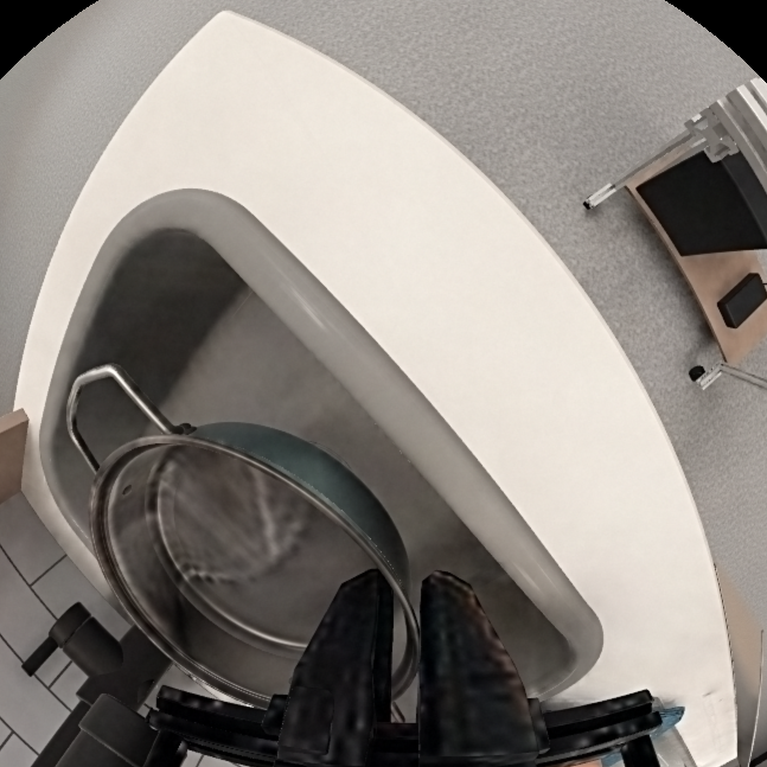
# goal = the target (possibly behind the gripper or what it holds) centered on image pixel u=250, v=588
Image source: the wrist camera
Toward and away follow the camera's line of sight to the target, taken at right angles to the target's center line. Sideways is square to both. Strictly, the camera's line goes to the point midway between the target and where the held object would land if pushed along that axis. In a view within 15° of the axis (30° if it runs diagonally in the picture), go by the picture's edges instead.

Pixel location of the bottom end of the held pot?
[269, 554]
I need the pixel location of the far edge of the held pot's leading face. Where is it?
[229, 612]
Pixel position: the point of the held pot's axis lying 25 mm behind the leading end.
[231, 609]
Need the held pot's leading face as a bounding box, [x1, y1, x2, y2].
[162, 425, 403, 642]
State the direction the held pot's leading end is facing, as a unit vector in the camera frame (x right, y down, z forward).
[0.18, -0.38, 0.91]
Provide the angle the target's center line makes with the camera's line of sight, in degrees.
54°
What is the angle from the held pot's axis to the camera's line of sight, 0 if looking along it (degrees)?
47°
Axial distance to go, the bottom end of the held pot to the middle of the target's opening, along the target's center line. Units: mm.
4.6 mm
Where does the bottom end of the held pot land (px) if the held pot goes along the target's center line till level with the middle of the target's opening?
[275, 546]
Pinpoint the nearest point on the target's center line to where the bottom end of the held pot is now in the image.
[244, 596]
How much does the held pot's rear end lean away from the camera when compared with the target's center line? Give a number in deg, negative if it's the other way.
-1
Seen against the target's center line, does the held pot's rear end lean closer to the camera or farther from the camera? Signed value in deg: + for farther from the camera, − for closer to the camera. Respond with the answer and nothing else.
-1
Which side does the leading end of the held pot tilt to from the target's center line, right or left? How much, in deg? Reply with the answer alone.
0°
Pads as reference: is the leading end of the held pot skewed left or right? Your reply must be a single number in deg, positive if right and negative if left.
+7
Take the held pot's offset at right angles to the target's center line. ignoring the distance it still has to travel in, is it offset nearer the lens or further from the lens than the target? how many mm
nearer the lens, 27.4 mm
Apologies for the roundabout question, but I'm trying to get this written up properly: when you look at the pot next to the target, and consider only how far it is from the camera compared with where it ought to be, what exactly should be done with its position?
Move it farther from the camera
